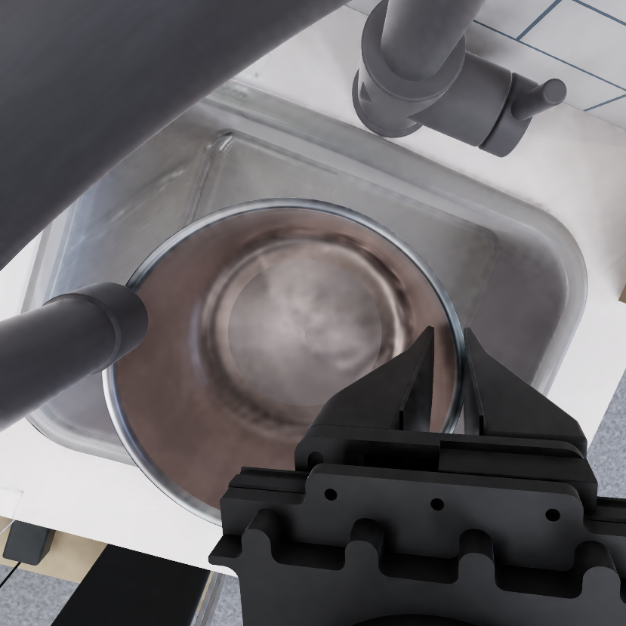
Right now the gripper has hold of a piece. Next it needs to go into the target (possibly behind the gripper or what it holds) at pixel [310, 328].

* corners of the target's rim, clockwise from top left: [117, 57], [593, 247], [462, 544], [13, 414]
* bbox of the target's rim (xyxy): [13, 57, 593, 544]
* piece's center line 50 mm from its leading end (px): [289, 379]
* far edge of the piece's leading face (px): [278, 421]
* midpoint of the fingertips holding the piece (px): [450, 341]
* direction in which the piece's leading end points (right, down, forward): [-0.07, -0.16, 0.98]
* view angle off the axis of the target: 17°
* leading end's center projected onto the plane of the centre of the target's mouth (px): [308, 328]
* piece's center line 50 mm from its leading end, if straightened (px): [292, 378]
